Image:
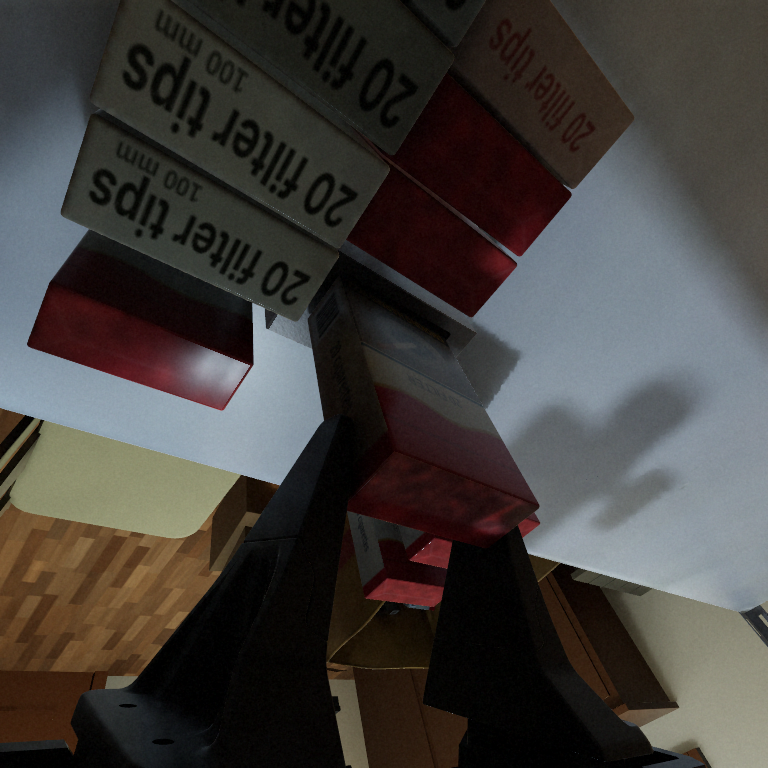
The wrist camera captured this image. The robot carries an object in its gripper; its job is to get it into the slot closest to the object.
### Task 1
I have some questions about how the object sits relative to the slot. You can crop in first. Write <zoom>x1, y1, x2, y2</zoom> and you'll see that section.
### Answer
<zoom>180, 120, 550, 490</zoom>
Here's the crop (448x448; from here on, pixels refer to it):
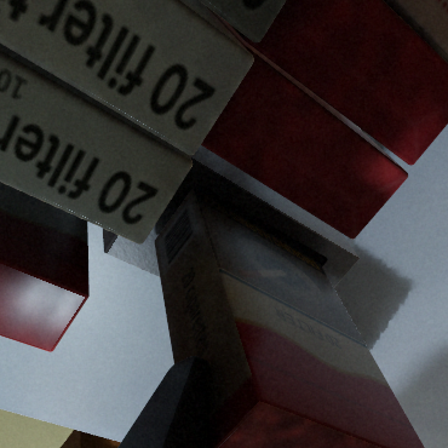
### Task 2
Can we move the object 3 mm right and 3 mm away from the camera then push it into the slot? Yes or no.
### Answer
Yes. It's already straight, so go ahead.
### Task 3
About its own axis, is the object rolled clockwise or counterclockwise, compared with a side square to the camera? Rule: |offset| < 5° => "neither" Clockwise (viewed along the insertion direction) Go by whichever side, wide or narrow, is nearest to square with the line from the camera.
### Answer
counterclockwise
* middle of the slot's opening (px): (249, 251)
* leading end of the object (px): (241, 253)
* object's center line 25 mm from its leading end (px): (258, 297)
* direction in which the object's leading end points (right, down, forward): [-0.21, -0.63, 0.75]
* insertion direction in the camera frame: [-0.23, -0.62, 0.75]
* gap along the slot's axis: 3 mm
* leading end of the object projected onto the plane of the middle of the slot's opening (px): (239, 248)
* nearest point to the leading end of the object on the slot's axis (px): (250, 255)
